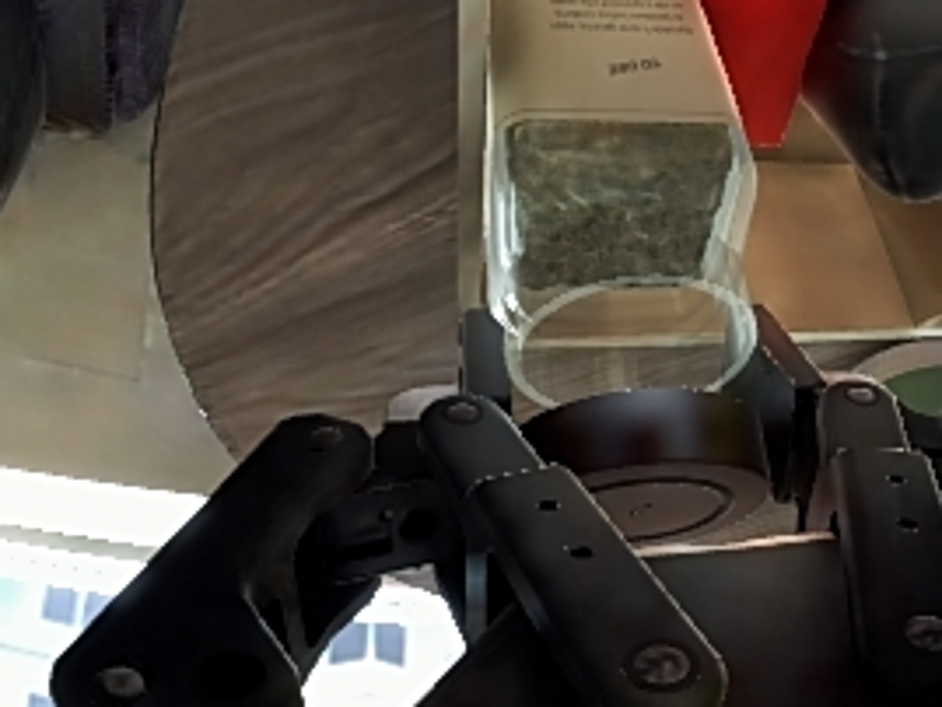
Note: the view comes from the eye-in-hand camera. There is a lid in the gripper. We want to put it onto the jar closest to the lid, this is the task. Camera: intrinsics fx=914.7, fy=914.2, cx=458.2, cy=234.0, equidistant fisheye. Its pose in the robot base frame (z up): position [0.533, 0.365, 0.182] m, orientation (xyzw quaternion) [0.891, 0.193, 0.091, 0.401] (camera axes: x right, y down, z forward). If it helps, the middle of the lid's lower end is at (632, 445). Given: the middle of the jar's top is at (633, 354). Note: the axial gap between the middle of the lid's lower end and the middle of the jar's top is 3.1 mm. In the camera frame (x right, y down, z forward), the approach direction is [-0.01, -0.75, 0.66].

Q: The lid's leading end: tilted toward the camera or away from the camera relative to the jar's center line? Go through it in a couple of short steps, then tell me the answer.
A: If it were straight, the lid would be seen about 63° from end-on
It's seen about 67° from end-on
Its back end leans 67 - 63 = 4° away from the camera, so its leading end points toward the camera
Answer: Toward
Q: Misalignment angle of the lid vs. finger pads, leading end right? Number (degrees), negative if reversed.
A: 1
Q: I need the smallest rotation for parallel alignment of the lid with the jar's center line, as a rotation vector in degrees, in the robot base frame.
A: [-4, -2, 0]
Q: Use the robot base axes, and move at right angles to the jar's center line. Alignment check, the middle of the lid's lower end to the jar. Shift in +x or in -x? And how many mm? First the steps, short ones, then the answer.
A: Move right ≈ 2.0 mm, along [0.79, 0.61, 0.00]
Move away from the camera ≈ -23.6 mm, along [0.61, -0.79, 0.00]
x: 2.0 × 0.79 + -23.6 × 0.61 = -12.8 mm
Answer: -x, 12.8 mm
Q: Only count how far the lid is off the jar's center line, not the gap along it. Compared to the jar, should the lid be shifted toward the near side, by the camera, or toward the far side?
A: Toward the near side, 23.6 mm.
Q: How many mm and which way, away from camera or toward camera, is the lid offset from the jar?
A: 23.6 mm away from the camera.
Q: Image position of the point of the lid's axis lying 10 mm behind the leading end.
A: (638, 499)
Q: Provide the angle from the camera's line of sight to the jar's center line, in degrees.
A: 57°
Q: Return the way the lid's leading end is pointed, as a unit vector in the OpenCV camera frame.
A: [-0.01, -0.80, 0.60]
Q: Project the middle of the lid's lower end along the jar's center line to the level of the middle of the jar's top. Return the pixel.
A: (630, 429)
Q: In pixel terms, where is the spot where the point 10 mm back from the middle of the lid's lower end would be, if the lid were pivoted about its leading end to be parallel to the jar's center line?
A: (638, 498)
